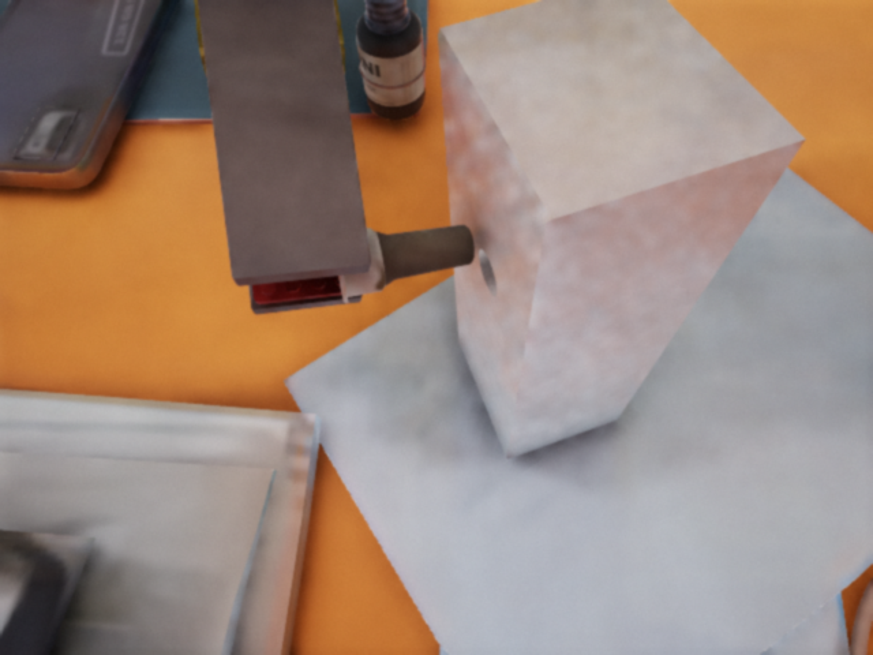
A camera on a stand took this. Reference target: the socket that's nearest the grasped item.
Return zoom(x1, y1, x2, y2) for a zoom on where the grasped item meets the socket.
zoom(320, 160, 520, 360)
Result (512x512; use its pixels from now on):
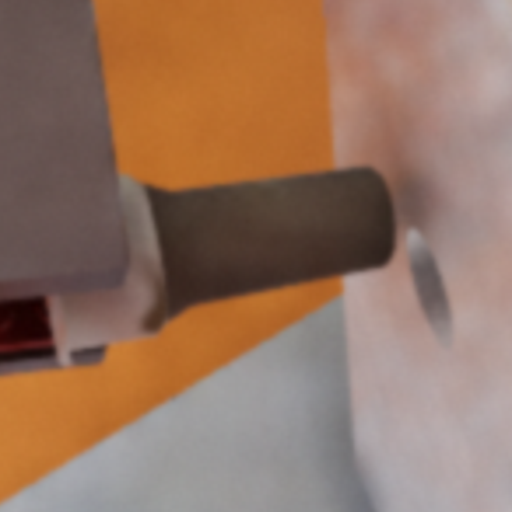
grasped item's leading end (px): [382, 215]
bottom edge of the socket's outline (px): [448, 349]
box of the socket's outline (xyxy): [407, 228, 453, 349]
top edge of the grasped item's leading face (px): [374, 164]
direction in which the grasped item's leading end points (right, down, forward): [0.97, -0.19, 0.16]
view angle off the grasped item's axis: 76°
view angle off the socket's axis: 77°
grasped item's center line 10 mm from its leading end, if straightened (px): [265, 252]
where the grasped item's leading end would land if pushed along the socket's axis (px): [402, 209]

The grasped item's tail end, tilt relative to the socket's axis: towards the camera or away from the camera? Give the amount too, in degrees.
3° towards

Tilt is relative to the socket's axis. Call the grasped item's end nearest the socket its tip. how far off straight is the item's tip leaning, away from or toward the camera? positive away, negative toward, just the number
+3°

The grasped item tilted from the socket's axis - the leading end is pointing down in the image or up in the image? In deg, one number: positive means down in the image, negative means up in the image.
8

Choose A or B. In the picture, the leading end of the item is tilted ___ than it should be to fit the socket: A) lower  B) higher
A

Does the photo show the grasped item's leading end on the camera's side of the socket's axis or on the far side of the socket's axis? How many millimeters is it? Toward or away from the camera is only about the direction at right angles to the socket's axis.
1 mm to the far side
